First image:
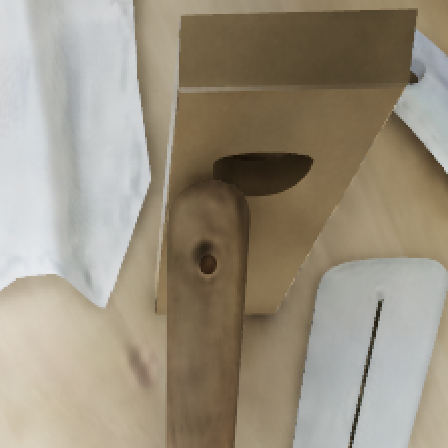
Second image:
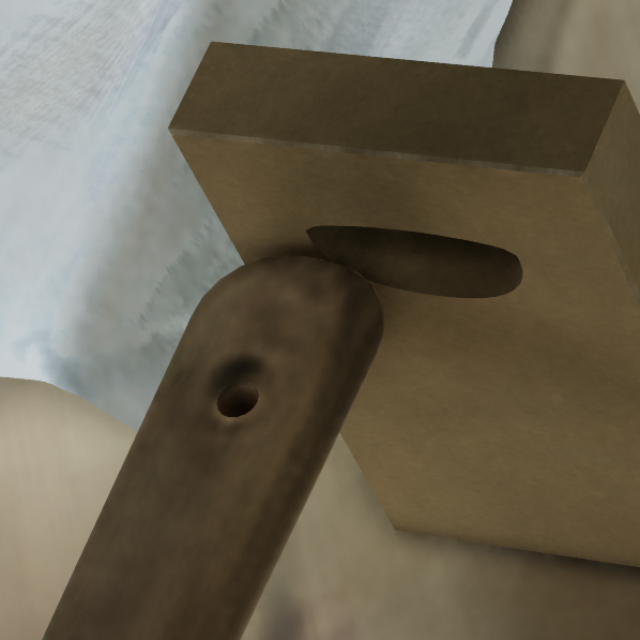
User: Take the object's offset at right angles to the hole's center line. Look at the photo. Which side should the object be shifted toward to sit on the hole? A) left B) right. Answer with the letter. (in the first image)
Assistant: B
